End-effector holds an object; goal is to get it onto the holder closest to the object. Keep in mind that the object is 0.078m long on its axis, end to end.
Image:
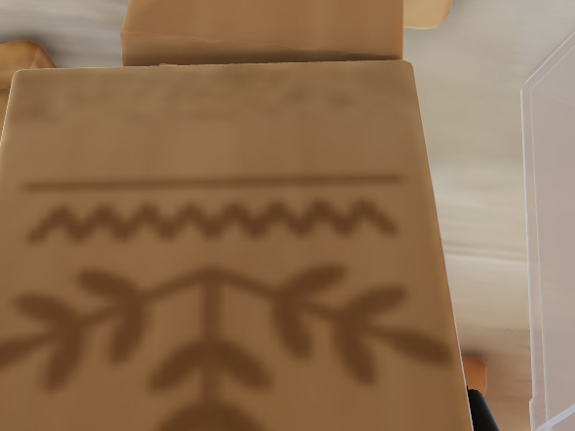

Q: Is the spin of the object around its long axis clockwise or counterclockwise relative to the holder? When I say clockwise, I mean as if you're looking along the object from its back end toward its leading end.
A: Counterclockwise

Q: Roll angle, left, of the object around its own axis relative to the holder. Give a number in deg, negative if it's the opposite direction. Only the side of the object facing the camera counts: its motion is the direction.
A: 3

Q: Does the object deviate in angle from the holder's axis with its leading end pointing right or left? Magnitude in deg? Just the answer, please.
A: Left, 7 degrees

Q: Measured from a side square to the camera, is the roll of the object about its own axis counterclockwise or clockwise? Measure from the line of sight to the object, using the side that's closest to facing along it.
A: Counterclockwise

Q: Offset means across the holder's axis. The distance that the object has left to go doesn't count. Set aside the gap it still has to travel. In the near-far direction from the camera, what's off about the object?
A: It's too far from the camera.

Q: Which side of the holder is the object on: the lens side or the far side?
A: the far side
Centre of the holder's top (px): (256, 138)
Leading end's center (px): (222, 186)
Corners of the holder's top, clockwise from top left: (115, 31), (406, 57), (375, 230), (131, 206)
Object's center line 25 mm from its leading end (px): (221, 379)
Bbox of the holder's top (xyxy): [115, 31, 406, 230]
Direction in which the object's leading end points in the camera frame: [-0.01, -0.72, 0.69]
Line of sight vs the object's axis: 52 degrees
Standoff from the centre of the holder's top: 4.5 mm
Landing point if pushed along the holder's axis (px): (226, 158)
